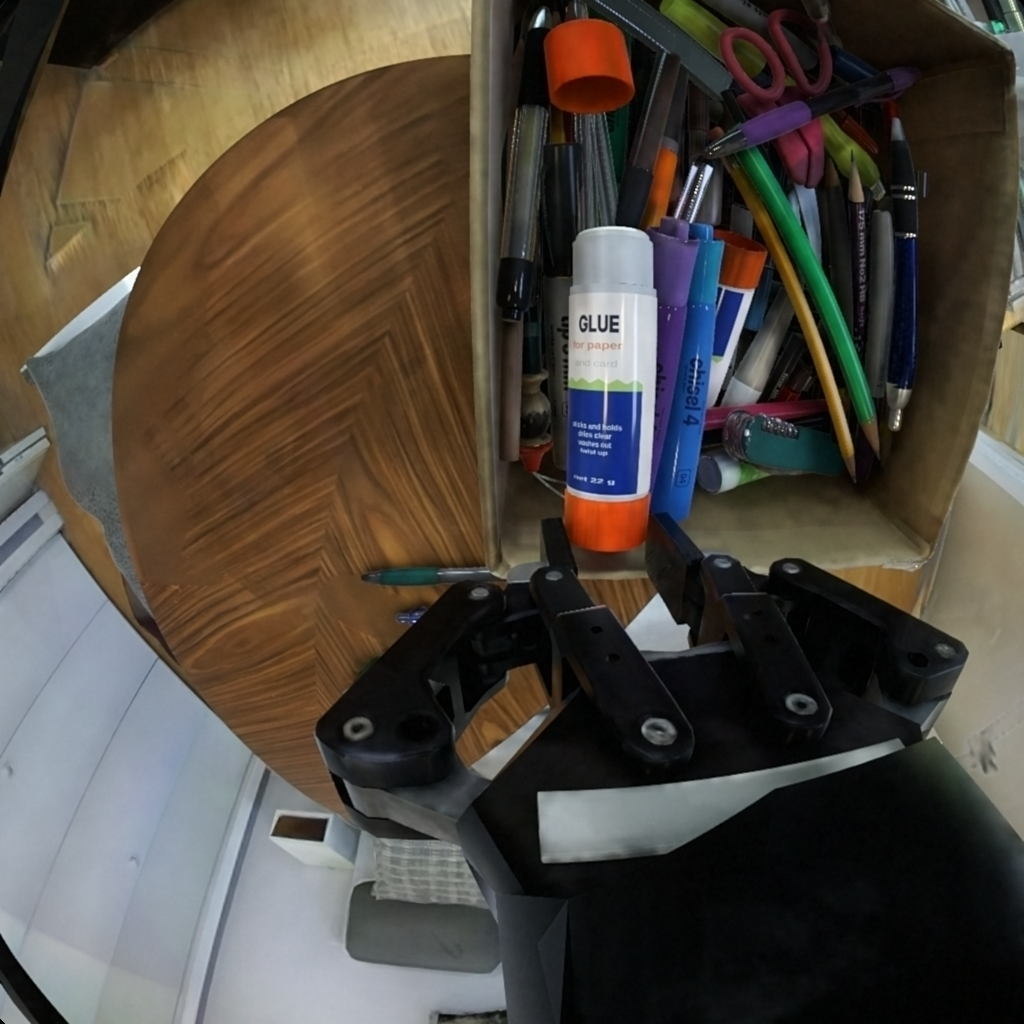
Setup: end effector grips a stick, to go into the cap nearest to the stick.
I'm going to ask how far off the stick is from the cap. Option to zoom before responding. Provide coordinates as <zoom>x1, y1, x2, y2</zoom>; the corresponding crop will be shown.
<zoom>380, 0, 890, 510</zoom>
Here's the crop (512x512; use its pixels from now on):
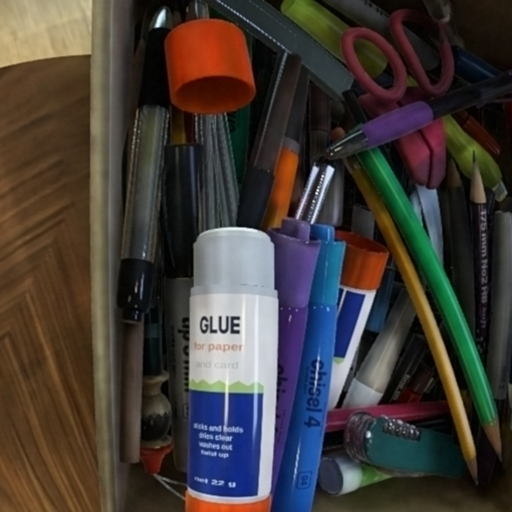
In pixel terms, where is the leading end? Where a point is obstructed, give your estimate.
[233, 235]
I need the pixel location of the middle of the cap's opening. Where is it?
[213, 96]
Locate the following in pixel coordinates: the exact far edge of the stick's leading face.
[234, 244]
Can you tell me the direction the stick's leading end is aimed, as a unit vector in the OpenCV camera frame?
[-0.02, -0.96, -0.28]
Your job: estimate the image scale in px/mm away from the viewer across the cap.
1.5
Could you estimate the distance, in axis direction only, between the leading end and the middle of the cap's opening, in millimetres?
52
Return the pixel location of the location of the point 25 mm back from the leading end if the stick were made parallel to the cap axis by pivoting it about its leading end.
[241, 314]
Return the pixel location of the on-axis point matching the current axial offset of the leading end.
[233, 236]
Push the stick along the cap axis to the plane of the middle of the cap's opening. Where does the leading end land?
[213, 95]
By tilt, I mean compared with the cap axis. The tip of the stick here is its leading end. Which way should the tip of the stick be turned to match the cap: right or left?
Left
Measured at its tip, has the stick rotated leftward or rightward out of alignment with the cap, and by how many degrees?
Rightward, 4°
